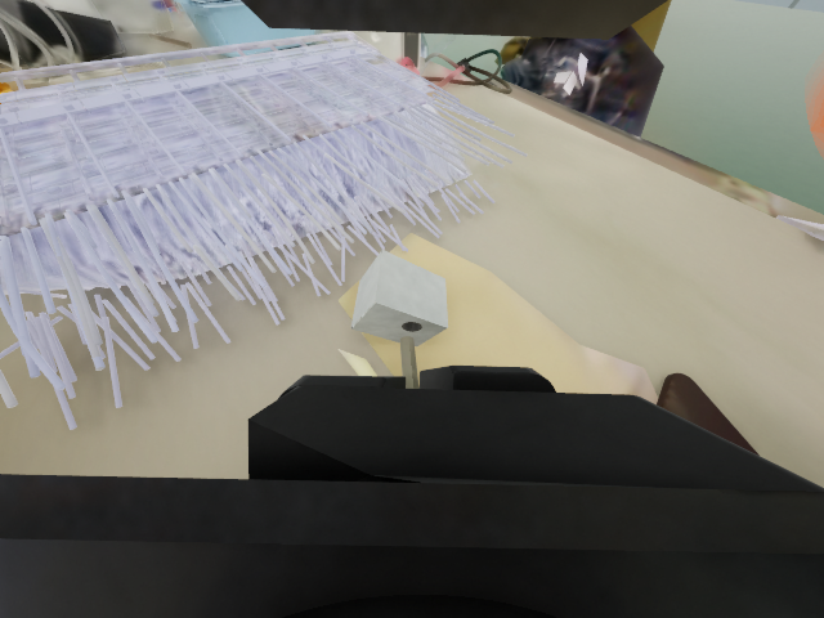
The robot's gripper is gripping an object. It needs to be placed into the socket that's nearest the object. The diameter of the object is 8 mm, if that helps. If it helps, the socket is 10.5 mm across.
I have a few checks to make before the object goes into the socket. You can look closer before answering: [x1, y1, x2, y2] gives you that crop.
[320, 290, 450, 420]
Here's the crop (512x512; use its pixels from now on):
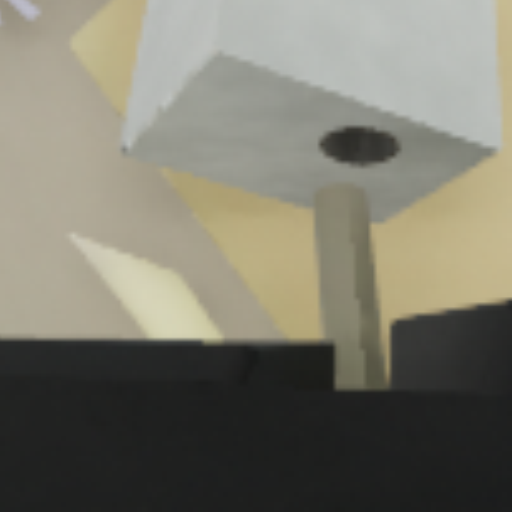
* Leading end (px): (339, 194)
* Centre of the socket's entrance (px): (359, 146)
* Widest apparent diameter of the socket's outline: 69 px
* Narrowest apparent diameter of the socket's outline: 33 px
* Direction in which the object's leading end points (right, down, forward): [-0.09, -0.84, 0.54]
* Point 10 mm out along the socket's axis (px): (357, 206)
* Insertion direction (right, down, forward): [0.03, -0.84, 0.54]
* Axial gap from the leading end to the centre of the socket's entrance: 9.6 mm
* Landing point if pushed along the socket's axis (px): (342, 136)
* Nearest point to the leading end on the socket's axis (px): (357, 203)
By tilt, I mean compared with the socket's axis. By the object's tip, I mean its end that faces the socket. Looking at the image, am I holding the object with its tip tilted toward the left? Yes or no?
Yes
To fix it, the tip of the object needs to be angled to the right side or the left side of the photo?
It needs to be angled to the right side.
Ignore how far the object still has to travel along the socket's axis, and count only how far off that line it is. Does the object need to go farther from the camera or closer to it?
Farther from the camera, by 2.9 mm.
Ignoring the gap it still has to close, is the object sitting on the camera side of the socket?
Yes
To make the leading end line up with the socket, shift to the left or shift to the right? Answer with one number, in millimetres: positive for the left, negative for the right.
-2.6
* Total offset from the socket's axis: 3.9 mm
